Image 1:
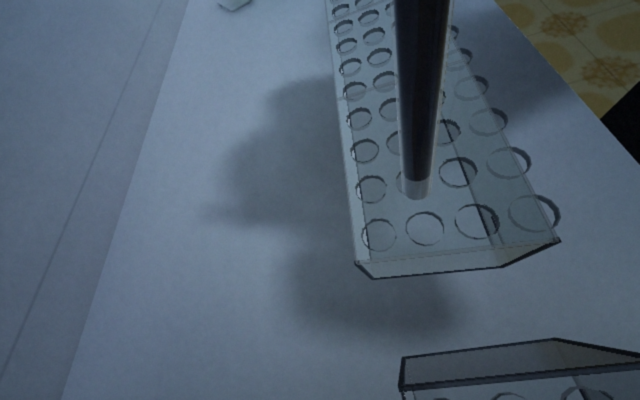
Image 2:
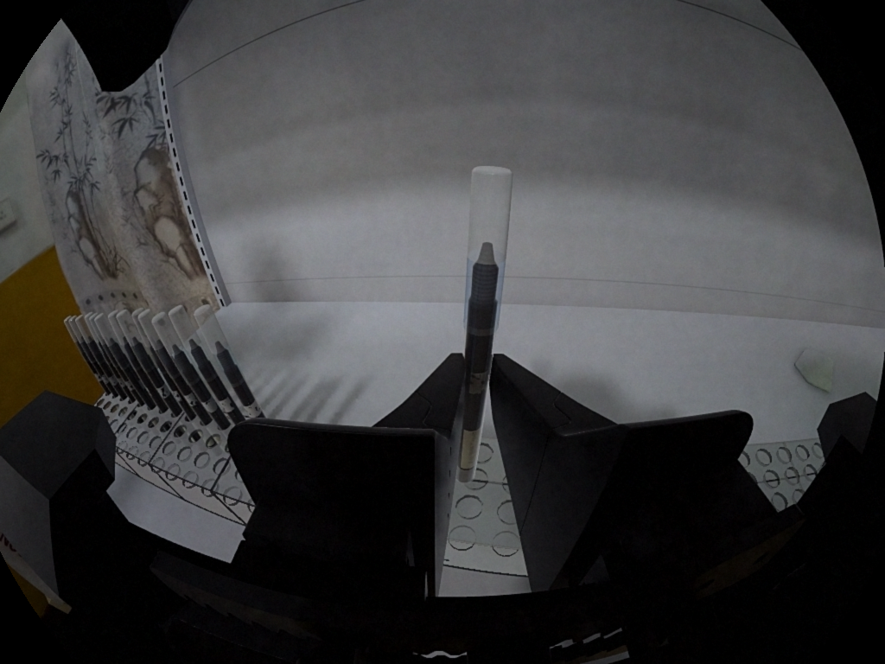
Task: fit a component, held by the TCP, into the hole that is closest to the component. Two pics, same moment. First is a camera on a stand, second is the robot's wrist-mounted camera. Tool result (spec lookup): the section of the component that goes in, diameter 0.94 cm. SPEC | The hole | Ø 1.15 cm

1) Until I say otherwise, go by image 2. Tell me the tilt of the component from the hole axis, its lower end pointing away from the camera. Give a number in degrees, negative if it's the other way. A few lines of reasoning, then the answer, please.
If it were straight, the component would be seen about 31° from end-on
It's seen about 30° from end-on
Its rear end leans 31 - 30 = 1° toward the camera, so its lower end points away from the camera
Answer: 1

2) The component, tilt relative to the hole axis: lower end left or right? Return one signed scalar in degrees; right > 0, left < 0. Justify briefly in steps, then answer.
Lower end at [464, 475]
50 mm back along its center line: [472, 407]
If it were straight, that would be at [456, 404]
The difference has a component of 15.5 px right
At about 2.75 px/mm, that's 15.5 / 2.75 = 5.6 mm
Its rear end leans asin(5.6 / 50) = 6° that way, so its lower end points left
Answer: -6

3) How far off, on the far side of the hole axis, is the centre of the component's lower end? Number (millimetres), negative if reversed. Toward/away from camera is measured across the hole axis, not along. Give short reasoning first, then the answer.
Image 2: lower end at [464, 475], hole at [475, 478]
Image 1: lower end at [416, 190], hole at [412, 180]
Let g be the gap along the axis, d the offset away from image 2's camera, and s the offset to the right in image 2
s ≈ -5.0 mm
In image 2 it looks 1.8 mm out along the axis: 0.51 g + 0.86 d + 0.03 s = 1.8
In image 1 it looks -3.5 mm out along the axis: 0.46 g - 0.43 d + 0.77 s = -3.5
Solving: g = 1.9 mm, d = 1.2 mm
Answer: 1.2
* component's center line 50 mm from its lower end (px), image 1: [419, 47]
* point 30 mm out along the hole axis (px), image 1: [415, 127]
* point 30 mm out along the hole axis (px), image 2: [473, 441]
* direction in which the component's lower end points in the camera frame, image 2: [-0.01, 0.81, 0.59]
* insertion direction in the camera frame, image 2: [0.10, 0.82, 0.57]
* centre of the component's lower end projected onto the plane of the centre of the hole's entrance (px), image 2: [464, 477]
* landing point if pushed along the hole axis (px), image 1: [416, 192]
